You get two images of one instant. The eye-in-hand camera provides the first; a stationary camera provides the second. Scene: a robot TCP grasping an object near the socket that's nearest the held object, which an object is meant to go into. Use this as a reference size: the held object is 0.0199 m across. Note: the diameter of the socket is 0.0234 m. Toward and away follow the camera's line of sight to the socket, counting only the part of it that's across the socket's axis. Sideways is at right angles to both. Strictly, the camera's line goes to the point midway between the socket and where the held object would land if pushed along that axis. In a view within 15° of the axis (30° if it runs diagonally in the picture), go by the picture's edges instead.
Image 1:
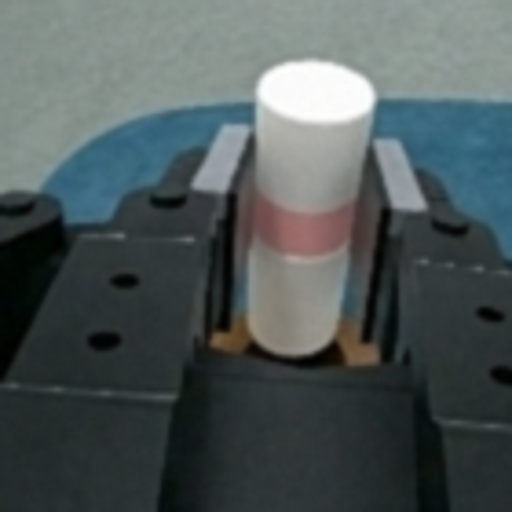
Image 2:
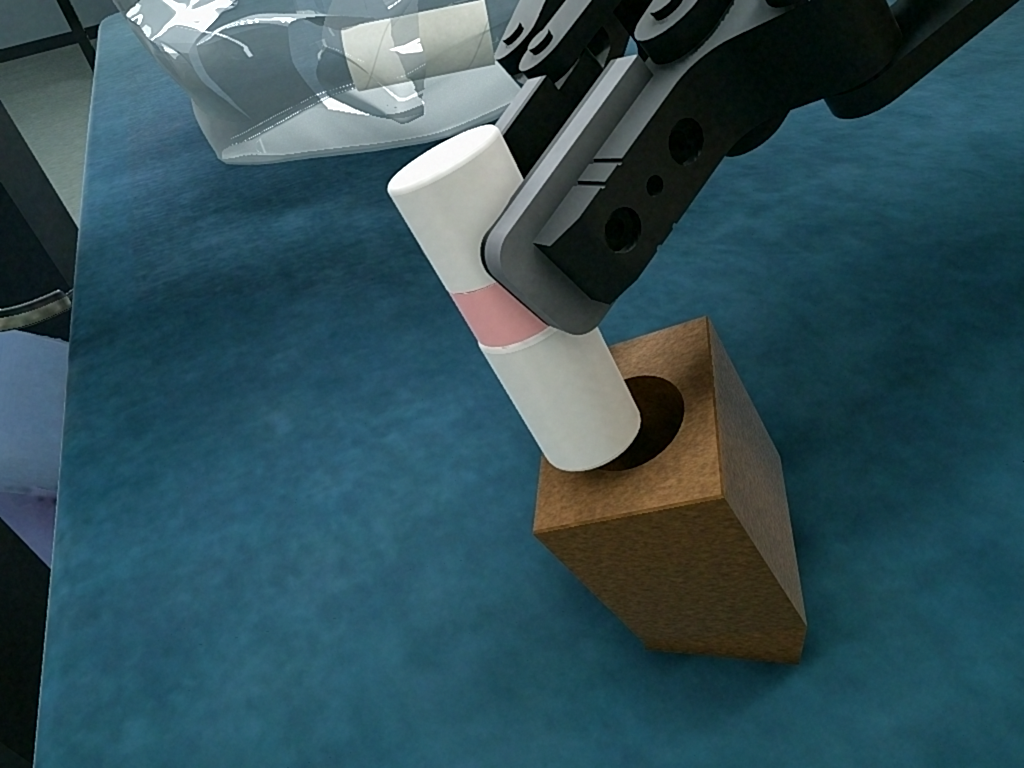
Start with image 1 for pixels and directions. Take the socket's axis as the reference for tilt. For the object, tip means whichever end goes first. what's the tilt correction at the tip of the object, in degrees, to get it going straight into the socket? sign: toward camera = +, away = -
+10°

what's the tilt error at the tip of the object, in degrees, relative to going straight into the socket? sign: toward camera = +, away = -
-10°

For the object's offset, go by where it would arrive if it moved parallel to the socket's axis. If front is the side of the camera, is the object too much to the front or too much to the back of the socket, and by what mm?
Too much to the back, 7.7 mm.

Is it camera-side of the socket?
No.

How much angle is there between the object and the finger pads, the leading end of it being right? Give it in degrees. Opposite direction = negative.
0
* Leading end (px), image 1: (292, 322)
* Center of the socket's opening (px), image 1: (292, 361)
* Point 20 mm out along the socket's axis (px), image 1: (288, 289)
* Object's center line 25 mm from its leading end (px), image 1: (300, 241)
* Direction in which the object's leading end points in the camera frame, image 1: [-0.09, 0.68, 0.72]
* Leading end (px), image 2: (593, 436)
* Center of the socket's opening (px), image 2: (628, 421)
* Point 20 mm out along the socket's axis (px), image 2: (583, 358)
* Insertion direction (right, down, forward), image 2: [0.51, 0.61, 0.60]
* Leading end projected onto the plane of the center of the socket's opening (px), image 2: (604, 450)
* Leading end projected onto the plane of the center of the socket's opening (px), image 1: (292, 338)

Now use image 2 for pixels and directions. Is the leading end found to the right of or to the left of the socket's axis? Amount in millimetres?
7.3 mm left

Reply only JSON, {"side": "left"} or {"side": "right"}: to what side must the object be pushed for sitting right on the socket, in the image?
{"side": "right"}
